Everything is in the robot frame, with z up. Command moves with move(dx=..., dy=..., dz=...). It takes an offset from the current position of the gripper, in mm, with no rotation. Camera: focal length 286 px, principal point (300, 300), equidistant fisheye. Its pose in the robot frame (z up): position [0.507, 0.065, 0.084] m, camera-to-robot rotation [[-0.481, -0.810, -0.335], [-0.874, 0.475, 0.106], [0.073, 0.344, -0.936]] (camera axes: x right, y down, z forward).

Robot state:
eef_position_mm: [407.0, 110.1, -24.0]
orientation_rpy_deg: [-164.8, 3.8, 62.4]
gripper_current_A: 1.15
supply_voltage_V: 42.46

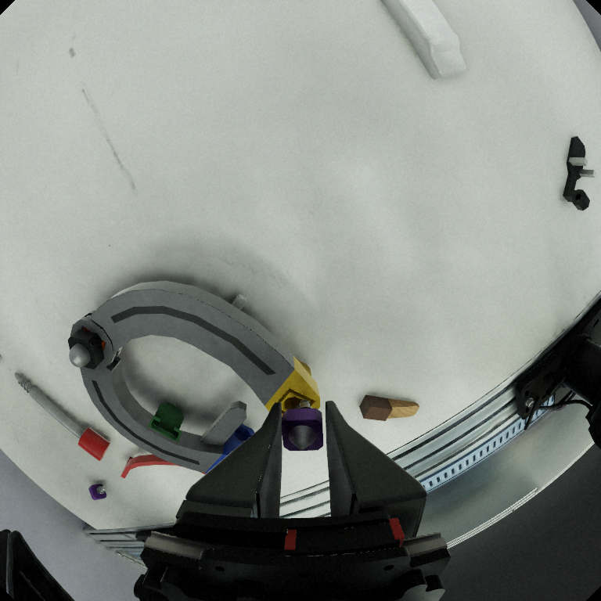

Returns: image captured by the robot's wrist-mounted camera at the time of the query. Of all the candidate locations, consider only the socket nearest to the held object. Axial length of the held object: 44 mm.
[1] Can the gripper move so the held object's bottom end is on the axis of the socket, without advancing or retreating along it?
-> move(dx=-0.5, dy=8.3, dz=0.0)

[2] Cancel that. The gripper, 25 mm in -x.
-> move(dx=-25.0, dy=0.0, dz=0.0)
